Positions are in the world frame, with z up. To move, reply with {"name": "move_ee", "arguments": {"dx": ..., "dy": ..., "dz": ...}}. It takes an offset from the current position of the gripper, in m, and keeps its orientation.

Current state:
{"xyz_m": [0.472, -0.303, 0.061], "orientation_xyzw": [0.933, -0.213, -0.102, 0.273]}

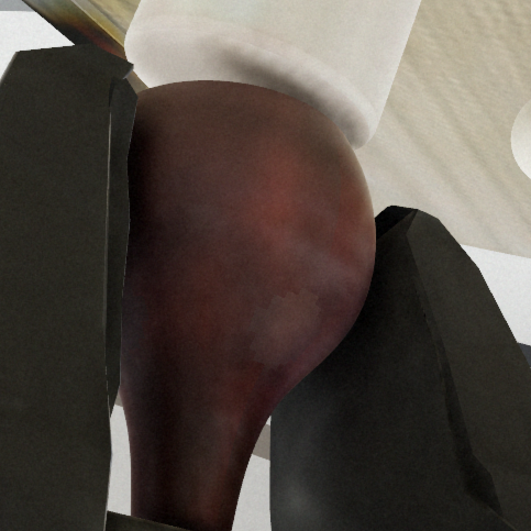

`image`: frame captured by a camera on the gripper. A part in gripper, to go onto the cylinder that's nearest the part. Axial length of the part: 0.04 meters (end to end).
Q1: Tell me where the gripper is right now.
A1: [0.472, -0.303, 0.061]

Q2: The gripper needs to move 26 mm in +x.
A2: {"name": "move_ee", "arguments": {"dx": 0.026, "dy": 0.000, "dz": 0.000}}

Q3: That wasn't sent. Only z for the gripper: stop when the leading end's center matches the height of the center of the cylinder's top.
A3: {"name": "move_ee", "arguments": {"dx": 0.000, "dy": 0.000, "dz": -0.007}}
